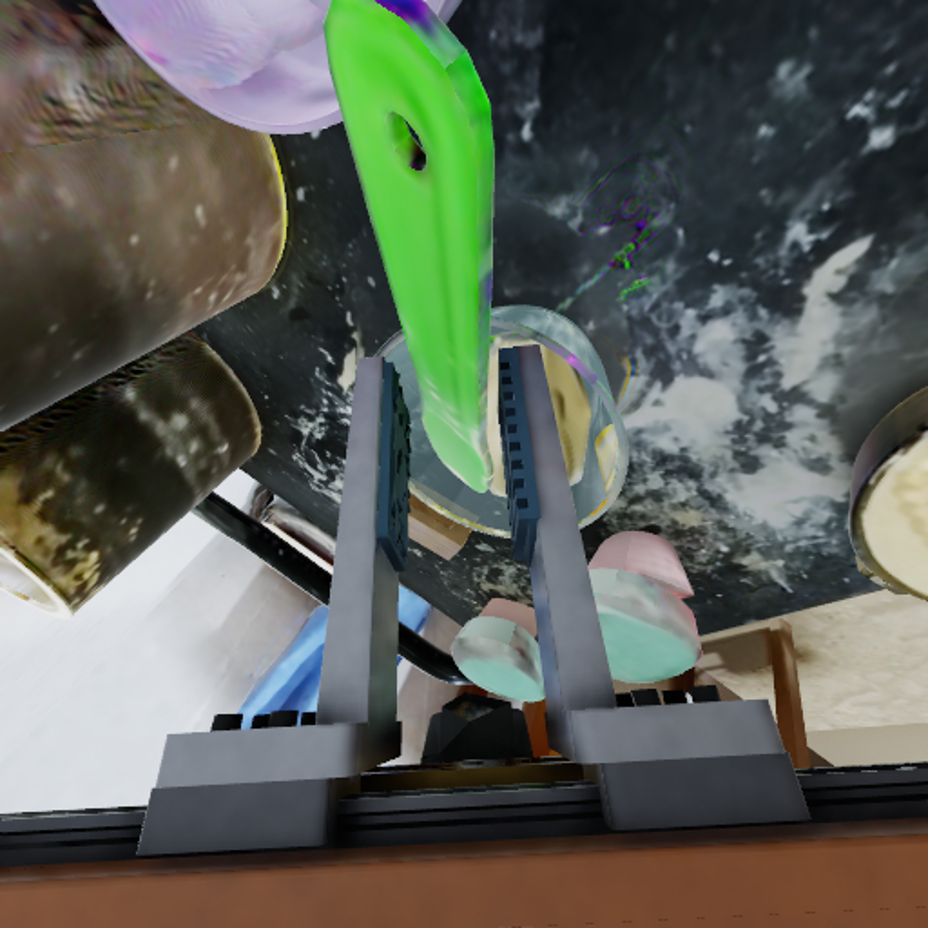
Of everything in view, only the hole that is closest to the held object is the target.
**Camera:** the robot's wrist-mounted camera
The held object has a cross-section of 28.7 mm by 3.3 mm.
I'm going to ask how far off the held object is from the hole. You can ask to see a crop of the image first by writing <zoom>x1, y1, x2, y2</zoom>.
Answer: <zoom>340, 300, 630, 590</zoom>
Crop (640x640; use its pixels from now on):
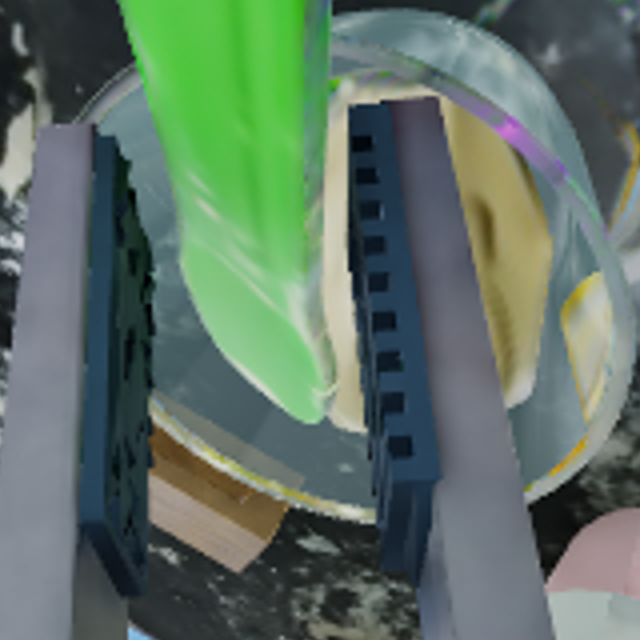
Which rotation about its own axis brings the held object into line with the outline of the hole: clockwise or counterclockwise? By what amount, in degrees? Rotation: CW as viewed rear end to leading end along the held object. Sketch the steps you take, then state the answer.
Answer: Across its leading end, its midline runs from (260,391) to (273,378)
Matched to the hole, that would run from (262,392) to (271,377)
So it's rolled about 12° clockwise
Answer: counterclockwise, 12°
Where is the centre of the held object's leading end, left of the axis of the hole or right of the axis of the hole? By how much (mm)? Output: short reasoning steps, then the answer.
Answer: Leading end at (266,384), hole at (188,451)
Gap along the axis ≈ 50.2 mm
Pushed straight in, it lands at (236,447)
Its miss has a component of 48.0 px right
Scale that way ≈ 4.45 px/mm
Offset = 48.0 / 4.45 = 10.8 mm
Answer: right, 10.8 mm
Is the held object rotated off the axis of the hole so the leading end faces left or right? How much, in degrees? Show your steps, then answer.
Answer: Leading end at (266,384)
50 mm back along its center line: (252,291)
If it were straight, that would be at (318,279)
The difference has a component of 64.6 px left
At about 7.49 px/mm, that's 64.6 / 7.49 = 8.6 mm
Its rear end leans asin(8.6 / 50) = 10° that way, so its leading end points right
Answer: right, 10°
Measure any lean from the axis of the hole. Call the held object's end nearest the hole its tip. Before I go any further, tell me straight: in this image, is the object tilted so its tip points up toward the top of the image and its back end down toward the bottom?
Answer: Yes
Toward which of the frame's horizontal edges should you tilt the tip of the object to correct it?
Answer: Toward the bottom edge
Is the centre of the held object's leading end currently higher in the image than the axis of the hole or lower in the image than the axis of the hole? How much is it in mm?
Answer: higher, 1.3 mm
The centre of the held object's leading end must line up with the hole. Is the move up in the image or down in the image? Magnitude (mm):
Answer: down, 1.3 mm
